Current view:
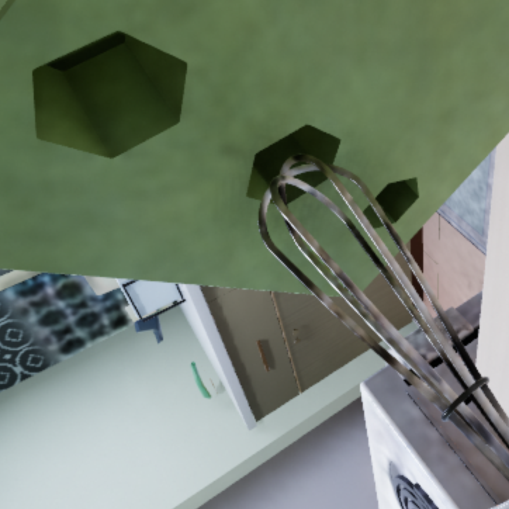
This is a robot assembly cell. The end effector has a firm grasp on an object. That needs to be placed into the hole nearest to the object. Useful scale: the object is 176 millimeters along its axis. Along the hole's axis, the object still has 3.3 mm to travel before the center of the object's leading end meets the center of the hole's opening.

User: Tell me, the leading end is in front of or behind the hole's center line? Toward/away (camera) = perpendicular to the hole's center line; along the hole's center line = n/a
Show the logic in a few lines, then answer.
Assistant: Leading end at (281, 170), hole at (294, 167)
Gap along the axis ≈ 3.3 mm
Pushed straight in, it lands at (272, 158)
Its miss has a component of 20.3 px toward the viewer
Scale that way ≈ 3.58 px/mm
Offset = 20.3 / 3.58 = 5.7 mm
Answer: In front
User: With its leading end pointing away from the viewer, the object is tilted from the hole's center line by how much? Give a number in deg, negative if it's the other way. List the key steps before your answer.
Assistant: Leading end at (281, 170)
50 mm back along its center line: (474, 411)
If it were straight, that would be at (466, 413)
The difference has a component of 4.6 px away from the viewer
At about 1.24 px/mm, that's 4.6 / 1.24 = 3.7 mm
Its rear end leans asin(3.7 / 50) = 4° that way, so its leading end points toward the viewer
Answer: -4
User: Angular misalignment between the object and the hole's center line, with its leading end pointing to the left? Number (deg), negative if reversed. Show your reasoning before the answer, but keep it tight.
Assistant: Leading end at (281, 170)
50 mm back along its center line: (474, 411)
If it were straight, that would be at (466, 413)
The difference has a component of 7.4 px to the right
At about 7.65 px/mm, that's 7.4 / 7.65 = 1.0 mm
Its rear end leans asin(1.0 / 50) = 1° that way, so its leading end points to the left
Answer: 1
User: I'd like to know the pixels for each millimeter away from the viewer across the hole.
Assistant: 3.4
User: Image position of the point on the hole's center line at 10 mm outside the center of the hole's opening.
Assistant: (323, 203)
